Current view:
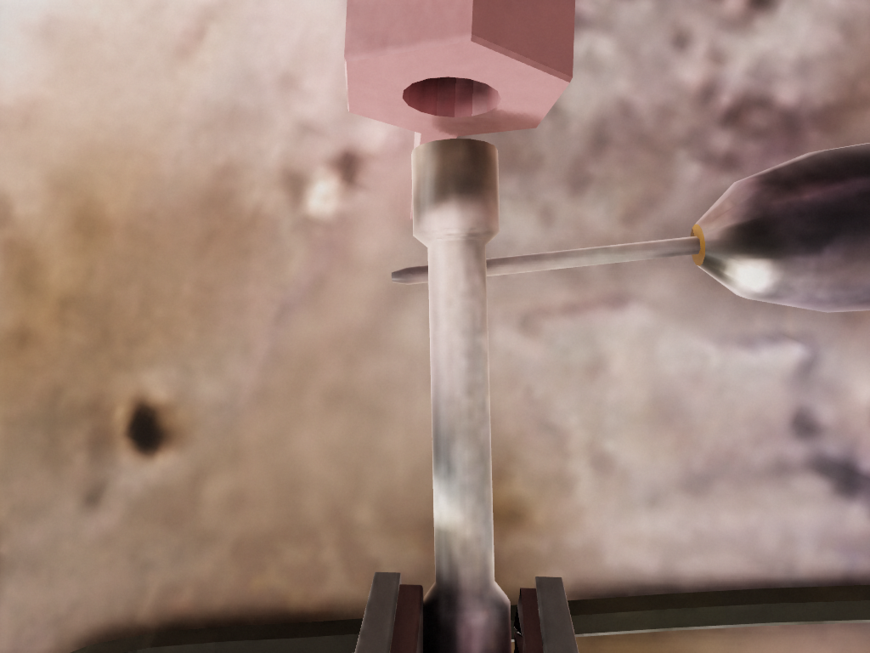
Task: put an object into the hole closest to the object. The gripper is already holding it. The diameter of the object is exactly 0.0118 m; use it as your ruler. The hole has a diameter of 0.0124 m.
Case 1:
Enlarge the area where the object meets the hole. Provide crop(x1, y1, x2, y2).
crop(170, 0, 650, 480)
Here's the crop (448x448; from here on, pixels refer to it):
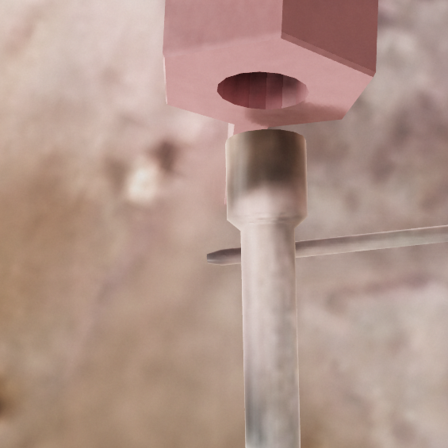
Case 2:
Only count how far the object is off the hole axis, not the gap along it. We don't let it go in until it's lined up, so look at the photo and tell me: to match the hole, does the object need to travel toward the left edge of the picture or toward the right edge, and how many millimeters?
Toward the left edge, 0.7 mm
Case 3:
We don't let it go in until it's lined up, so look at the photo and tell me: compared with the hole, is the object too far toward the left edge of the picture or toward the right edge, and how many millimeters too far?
Toward the right edge, 0.7 mm
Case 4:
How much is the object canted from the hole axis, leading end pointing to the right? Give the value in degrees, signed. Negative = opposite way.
-4
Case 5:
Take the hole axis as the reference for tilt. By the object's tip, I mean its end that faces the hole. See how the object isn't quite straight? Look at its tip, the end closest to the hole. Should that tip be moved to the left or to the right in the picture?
Right
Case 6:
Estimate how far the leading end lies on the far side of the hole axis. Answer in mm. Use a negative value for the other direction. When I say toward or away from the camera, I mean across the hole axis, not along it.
+7.1
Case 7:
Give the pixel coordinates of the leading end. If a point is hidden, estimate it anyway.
(265, 142)
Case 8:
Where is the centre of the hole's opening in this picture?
(262, 91)
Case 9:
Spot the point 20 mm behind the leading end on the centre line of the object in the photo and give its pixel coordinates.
(268, 276)
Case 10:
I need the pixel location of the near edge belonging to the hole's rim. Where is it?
(263, 71)
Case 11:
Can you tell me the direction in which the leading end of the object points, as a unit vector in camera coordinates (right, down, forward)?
[-0.02, -1.00, 0.04]
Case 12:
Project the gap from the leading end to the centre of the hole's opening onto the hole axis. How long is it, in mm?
4.7 mm
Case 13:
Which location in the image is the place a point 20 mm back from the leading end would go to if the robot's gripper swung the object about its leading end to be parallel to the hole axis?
(259, 276)
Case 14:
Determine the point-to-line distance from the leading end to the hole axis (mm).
7.2
